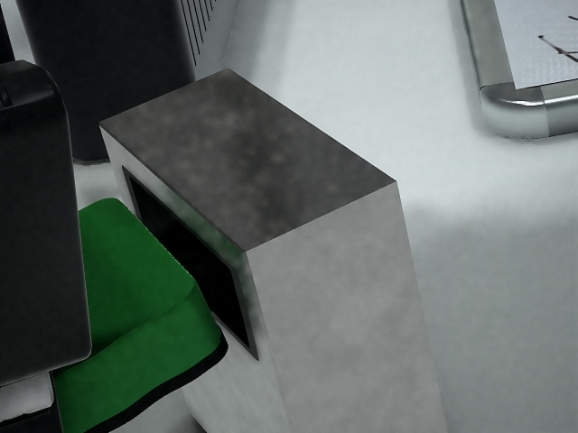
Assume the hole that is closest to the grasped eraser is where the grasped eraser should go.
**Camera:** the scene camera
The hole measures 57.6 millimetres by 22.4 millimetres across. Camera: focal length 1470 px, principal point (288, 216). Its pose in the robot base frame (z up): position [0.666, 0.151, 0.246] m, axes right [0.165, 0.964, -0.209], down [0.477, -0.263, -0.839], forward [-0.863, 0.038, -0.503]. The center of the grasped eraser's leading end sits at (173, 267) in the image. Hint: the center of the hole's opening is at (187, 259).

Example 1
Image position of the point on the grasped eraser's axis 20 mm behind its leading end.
(97, 314)

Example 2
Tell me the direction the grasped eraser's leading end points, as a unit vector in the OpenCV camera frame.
[0.83, -0.51, 0.21]

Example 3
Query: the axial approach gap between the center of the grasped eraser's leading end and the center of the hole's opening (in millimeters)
5.2 mm

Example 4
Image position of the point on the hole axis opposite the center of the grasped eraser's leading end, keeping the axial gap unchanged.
(167, 268)

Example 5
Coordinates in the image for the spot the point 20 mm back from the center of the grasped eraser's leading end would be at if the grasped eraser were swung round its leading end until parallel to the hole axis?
(93, 305)

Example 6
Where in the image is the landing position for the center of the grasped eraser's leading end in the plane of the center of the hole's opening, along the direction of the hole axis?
(193, 258)

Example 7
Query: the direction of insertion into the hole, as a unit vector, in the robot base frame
[-0.32, 0.95, 0.00]

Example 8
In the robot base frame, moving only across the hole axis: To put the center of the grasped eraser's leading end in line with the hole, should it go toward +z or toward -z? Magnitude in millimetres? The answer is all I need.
-z, 2.3 mm

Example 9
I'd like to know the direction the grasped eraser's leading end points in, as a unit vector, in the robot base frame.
[-0.29, 0.94, 0.15]

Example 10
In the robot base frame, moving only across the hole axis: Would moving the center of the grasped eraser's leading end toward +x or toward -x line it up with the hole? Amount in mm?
-x, 4.4 mm

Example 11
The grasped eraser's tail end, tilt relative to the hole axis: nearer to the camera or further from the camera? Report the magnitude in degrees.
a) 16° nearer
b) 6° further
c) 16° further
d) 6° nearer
b

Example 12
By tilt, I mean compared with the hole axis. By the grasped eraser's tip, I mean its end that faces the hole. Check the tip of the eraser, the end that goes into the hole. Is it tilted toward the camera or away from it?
Toward the camera

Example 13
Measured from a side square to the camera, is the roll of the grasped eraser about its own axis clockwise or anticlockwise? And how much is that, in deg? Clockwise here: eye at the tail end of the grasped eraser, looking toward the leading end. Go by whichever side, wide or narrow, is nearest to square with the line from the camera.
clockwise, 33°

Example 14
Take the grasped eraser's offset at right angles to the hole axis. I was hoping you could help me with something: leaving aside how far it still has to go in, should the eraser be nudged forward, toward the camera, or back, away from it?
back

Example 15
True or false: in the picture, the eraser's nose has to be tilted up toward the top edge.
False

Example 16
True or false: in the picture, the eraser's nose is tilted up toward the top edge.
True

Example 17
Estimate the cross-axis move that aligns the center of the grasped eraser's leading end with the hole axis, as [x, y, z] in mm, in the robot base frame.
[-4.4, -1.5, -2.3]
